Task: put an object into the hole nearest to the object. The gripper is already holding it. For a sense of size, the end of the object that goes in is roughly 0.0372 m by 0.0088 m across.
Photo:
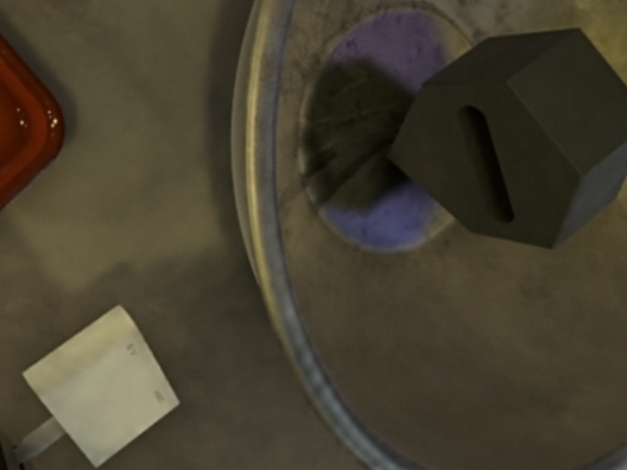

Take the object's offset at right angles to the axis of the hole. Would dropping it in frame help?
Yes
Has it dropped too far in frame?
No
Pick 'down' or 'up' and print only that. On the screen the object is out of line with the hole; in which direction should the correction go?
down
